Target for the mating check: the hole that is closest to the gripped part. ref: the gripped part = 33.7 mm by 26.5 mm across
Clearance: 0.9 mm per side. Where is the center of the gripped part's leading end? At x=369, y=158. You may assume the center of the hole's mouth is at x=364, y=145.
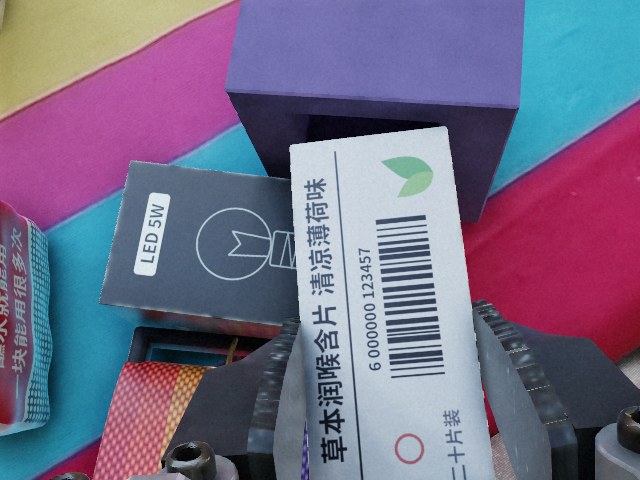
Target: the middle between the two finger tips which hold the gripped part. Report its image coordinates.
x=385, y=333
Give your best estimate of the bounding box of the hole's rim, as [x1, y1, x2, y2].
[283, 112, 442, 173]
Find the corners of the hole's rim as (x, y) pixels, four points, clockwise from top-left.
x=283, y=112, x=442, y=122, x=436, y=173, x=301, y=163
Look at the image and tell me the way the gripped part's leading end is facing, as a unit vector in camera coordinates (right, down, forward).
[-0.07, -0.95, 0.29]
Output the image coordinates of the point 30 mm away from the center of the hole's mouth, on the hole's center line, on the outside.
x=350, y=264
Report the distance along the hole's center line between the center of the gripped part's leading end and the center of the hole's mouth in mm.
6.0 mm
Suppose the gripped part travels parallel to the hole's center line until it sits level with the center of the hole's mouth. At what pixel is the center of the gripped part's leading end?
x=372, y=134
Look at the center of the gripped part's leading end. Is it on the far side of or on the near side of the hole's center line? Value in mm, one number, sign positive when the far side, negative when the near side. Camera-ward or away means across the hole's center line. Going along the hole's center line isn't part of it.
-6.2
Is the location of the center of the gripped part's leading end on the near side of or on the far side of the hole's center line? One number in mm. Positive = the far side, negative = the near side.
-6.2
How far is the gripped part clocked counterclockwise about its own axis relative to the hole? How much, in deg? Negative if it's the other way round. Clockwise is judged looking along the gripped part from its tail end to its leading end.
0.2
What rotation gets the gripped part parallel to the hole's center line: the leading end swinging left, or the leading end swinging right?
Right
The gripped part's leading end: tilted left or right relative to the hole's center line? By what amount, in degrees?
Left, 11.6°
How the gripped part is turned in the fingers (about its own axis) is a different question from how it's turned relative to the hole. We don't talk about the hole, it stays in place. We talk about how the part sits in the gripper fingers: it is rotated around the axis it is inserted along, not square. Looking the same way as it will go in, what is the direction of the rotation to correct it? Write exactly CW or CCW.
CW
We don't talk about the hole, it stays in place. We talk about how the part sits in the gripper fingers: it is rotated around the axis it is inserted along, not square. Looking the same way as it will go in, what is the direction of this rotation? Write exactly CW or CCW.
CCW
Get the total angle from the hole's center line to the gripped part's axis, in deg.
11.6°
